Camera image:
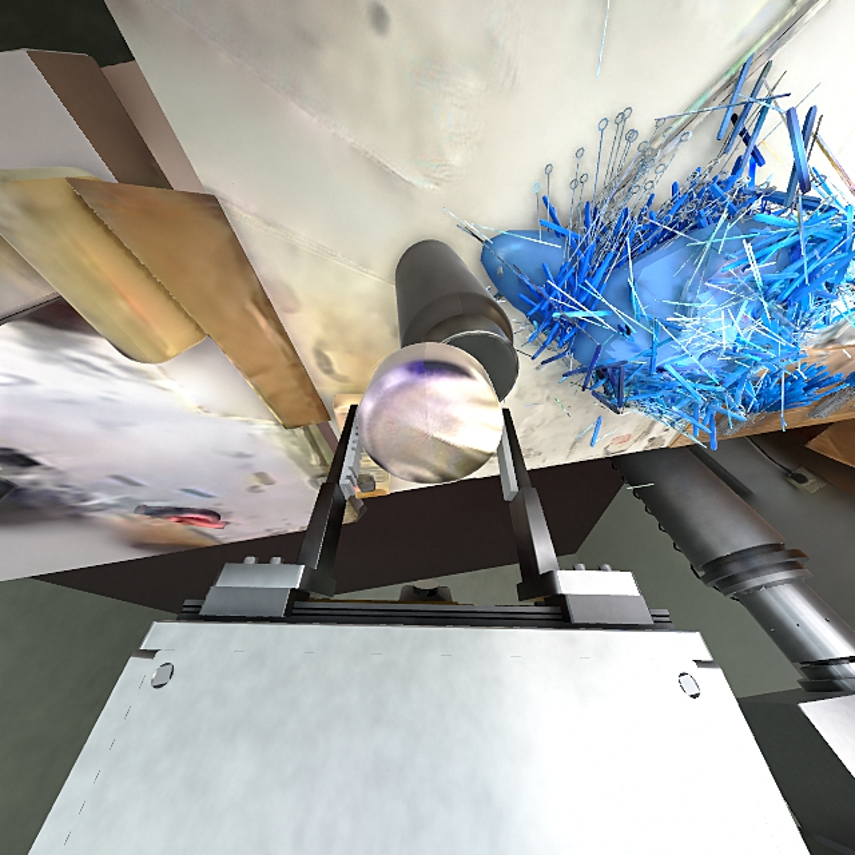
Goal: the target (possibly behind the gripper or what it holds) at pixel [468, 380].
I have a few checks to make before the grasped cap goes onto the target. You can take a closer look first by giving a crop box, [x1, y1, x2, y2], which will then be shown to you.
[200, 160, 560, 520]
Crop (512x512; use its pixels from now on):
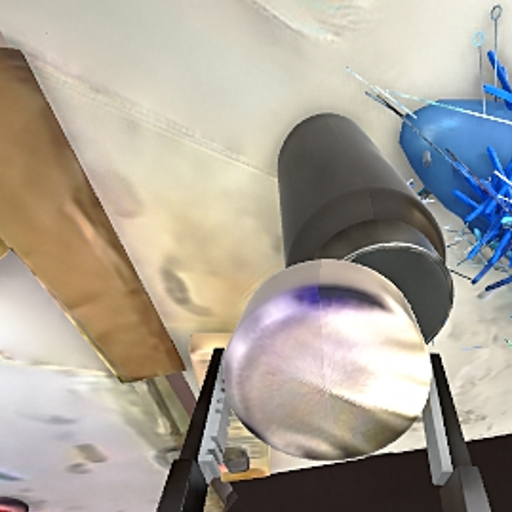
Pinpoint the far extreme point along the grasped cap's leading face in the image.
(349, 415)
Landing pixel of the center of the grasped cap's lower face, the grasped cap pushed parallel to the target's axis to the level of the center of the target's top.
(323, 328)
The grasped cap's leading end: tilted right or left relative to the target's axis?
right
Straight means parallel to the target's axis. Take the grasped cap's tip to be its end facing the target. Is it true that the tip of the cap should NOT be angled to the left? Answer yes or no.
no
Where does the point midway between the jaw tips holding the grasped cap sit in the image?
(326, 362)
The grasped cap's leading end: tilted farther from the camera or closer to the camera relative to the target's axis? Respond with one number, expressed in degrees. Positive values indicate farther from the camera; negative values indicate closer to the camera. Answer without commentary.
11.8
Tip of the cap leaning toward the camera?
No
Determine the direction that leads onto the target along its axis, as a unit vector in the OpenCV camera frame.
[-0.11, -0.69, 0.71]
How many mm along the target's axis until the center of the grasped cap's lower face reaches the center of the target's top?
13.1 mm
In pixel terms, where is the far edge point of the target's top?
(392, 365)
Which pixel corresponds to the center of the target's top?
(381, 313)
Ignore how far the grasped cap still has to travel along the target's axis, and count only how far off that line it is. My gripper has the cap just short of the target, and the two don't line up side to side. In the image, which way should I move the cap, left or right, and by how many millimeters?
Right, 24.0 mm
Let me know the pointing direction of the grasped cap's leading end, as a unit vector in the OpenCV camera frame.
[0.03, -0.57, 0.82]
